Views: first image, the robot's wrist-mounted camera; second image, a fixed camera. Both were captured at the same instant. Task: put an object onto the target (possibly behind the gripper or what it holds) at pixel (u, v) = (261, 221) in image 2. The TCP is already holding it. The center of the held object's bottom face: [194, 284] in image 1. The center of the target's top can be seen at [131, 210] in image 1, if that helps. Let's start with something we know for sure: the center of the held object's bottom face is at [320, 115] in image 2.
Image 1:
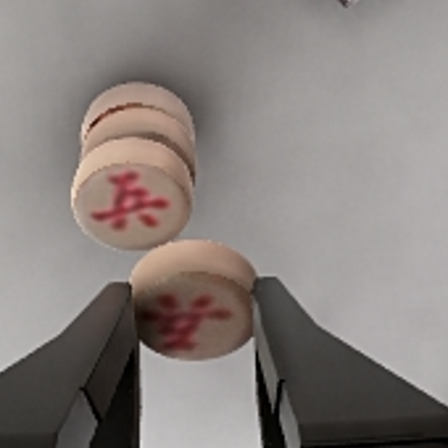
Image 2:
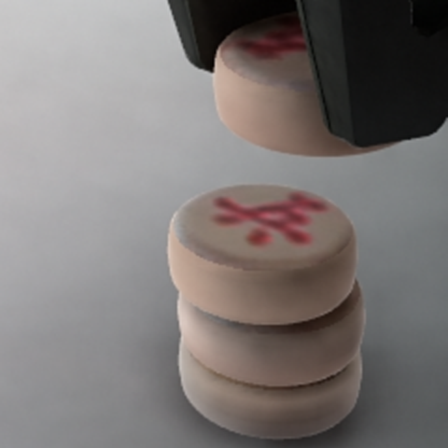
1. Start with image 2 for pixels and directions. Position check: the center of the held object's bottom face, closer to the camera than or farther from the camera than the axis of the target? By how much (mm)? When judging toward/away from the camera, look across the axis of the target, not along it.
11.2 mm closer
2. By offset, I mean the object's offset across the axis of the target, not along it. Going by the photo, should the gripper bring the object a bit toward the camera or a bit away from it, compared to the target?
A bit away from the camera, 11.2 mm.
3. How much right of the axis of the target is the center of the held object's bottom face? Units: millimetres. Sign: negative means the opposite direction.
7.5
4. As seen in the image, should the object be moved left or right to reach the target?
Left
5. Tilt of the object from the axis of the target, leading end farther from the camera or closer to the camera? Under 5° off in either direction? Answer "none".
none
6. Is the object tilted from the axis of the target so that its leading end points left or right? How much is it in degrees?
1° right
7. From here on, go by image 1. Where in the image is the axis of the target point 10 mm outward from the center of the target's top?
[129, 240]
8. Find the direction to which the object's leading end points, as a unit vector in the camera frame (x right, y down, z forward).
[-0.08, -0.66, 0.75]
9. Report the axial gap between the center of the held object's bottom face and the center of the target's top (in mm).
22.9
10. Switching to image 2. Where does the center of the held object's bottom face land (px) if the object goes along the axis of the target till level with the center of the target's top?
[316, 265]
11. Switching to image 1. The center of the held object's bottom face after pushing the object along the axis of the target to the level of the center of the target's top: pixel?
[193, 211]
